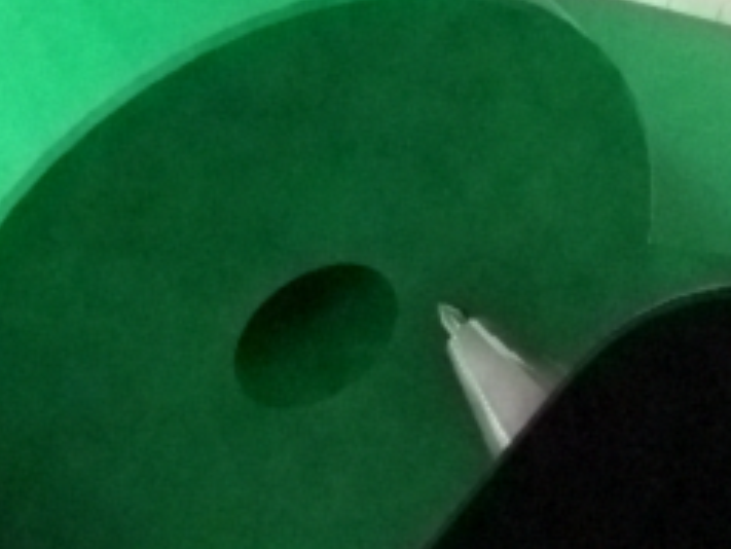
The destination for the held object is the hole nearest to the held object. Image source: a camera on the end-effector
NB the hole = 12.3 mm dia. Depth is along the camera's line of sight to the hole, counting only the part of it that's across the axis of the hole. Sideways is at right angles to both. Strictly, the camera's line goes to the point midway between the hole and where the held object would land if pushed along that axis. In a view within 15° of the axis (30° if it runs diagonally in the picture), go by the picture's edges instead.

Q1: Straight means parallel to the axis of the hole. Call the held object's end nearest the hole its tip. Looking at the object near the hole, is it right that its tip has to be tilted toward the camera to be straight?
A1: No
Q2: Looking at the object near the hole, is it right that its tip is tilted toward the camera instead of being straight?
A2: Yes
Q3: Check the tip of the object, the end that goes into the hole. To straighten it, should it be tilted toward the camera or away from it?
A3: Away from it
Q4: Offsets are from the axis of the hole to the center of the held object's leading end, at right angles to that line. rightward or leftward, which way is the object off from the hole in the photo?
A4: rightward
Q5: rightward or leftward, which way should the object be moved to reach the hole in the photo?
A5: leftward
